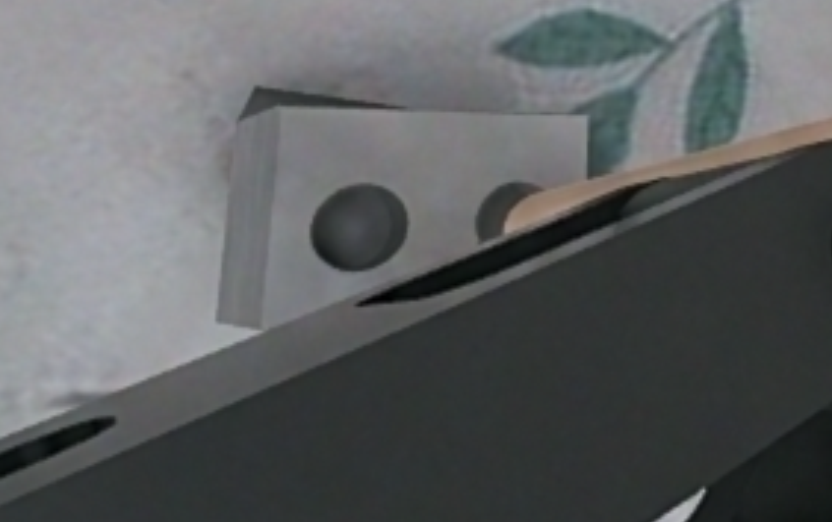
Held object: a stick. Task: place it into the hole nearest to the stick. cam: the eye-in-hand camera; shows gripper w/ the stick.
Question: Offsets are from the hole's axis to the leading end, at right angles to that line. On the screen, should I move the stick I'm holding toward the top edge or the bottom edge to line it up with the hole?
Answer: top

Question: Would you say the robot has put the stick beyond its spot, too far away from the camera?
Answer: No
